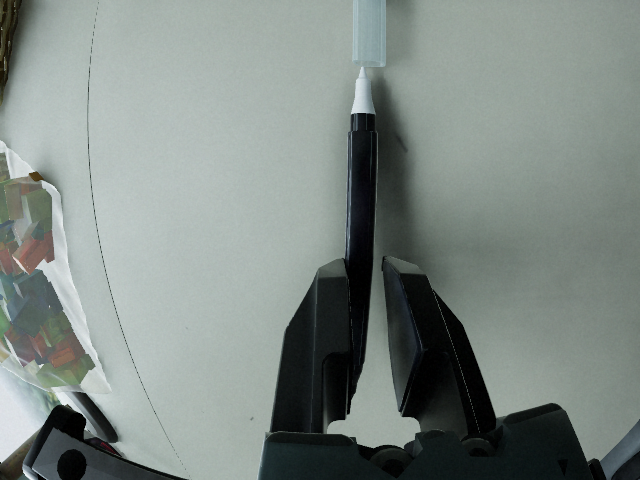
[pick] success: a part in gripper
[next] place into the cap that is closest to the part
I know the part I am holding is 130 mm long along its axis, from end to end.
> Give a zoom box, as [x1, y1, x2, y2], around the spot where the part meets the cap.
[320, 50, 430, 160]
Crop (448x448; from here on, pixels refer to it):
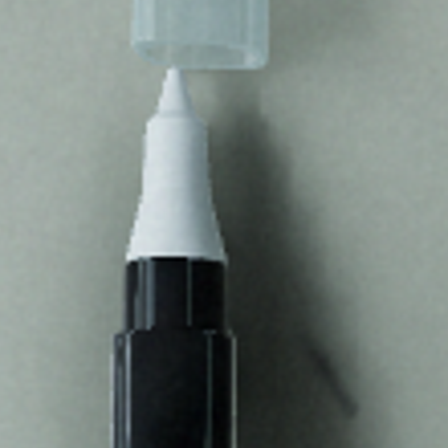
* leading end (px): [175, 65]
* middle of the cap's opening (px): [200, 55]
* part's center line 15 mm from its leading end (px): [176, 237]
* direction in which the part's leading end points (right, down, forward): [0.01, -0.97, -0.23]
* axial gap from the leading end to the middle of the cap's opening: 1 mm
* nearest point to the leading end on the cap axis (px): [200, 61]
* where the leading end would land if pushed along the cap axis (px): [175, 60]
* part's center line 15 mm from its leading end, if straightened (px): [170, 240]

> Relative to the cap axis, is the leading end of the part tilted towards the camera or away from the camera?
away

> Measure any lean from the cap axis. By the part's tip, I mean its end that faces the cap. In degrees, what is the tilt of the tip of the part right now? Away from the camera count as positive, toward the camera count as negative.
+8°

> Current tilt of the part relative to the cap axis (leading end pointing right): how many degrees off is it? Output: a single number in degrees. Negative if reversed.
-2

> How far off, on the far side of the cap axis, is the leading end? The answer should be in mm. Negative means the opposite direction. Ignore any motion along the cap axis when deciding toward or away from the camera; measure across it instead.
2

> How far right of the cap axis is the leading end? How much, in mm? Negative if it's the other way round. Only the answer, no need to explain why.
-2

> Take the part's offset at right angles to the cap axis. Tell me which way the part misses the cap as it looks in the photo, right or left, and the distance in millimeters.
Left, 2 millimeters
